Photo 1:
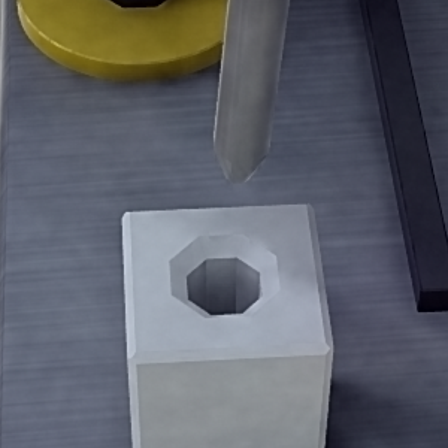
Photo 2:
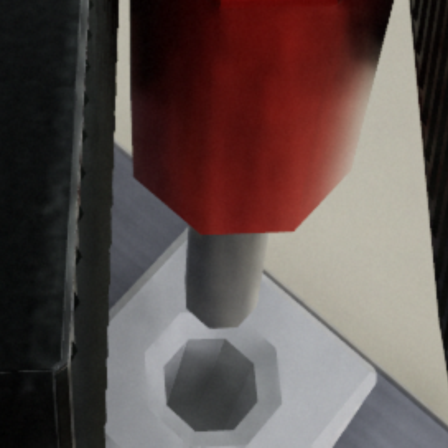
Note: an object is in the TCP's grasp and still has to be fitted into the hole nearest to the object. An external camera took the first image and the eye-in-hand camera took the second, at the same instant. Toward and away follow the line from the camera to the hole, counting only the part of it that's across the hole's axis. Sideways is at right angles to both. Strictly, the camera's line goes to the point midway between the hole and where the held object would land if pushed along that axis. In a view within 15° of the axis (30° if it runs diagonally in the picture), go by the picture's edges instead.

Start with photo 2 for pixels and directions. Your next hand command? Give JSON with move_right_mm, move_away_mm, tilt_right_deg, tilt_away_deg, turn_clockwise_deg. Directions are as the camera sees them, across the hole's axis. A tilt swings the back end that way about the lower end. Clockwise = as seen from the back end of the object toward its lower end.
{"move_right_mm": 1.5, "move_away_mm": 0.2, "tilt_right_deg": 5, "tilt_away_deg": 0, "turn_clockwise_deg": 0}
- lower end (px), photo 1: (237, 177)
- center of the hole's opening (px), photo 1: (224, 275)
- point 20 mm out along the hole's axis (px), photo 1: (225, 157)
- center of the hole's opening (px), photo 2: (212, 377)
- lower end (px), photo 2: (218, 315)
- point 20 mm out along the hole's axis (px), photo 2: (241, 304)
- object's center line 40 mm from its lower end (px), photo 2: (243, 90)
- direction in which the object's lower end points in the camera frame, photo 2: [0.01, 0.59, 0.81]
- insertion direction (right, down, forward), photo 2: [-0.08, 0.56, 0.82]
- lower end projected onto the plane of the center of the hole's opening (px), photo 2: (197, 373)
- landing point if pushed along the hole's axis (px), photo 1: (235, 270)
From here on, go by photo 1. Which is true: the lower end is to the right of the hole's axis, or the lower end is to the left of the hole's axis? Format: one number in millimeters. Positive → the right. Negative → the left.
1.3
